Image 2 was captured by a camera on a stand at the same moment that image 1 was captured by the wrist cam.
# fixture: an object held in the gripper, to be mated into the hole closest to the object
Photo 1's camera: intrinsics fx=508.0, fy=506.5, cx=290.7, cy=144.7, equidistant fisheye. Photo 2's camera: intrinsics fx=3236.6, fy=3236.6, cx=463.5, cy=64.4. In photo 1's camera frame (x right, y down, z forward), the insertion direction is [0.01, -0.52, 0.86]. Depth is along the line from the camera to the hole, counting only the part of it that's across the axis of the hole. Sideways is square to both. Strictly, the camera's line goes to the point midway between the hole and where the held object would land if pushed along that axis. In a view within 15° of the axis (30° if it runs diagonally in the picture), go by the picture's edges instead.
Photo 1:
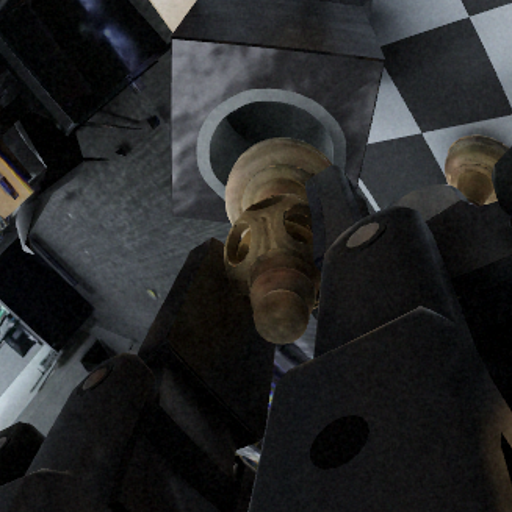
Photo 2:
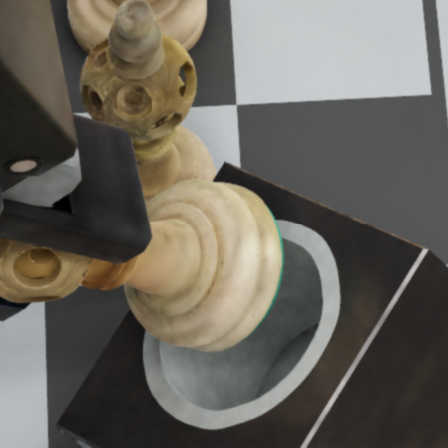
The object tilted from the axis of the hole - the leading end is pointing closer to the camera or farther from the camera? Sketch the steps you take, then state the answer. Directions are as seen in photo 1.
If it were straight, the object would be seen about 36° from end-on
It's seen about 17° from end-on
Its back end leans 36 - 17 = 19° closer to the camera, so its leading end points farther from the camera
=> farther

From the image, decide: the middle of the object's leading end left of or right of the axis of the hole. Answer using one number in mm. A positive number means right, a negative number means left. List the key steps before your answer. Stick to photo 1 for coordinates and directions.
Leading end at [283, 190], hole at [270, 157]
Gap along the axis ≈ 6.4 mm
Pushed straight in, it lands at [283, 176]
Its miss has a component of 14.0 px right
Scale that way ≈ 3.74 px/mm
Offset = 14.0 / 3.74 = 3.7 mm
=> 3.7

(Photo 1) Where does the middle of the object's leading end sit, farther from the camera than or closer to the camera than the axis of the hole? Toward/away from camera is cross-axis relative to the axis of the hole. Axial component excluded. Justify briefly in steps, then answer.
Photo 1: leading end at [283, 190], hole at [270, 157]
Photo 2: leading end at [223, 268], hole at [240, 321]
Let g be the gap along the axis, d the offset away from photo 1's camera, and s the offset to the right in photo 1
s ≈ 3.7 mm
In photo 1 it looks 8.5 mm out along the axis: 0.54 g + 0.84 d - 0.02 s = 8.5
In photo 2 it looks -5.2 mm across the axis (down is positive): -0.98 d + 0.21 s = -5.2
Solving: g = 6.4 mm, d = 6.1 mm
=> farther
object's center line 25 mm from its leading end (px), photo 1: [282, 223]
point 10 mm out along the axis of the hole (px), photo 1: [269, 178]
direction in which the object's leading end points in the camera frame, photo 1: [-0.01, -0.20, 0.98]
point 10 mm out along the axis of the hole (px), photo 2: [208, 295]
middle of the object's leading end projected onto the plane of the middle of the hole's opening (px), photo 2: [243, 284]
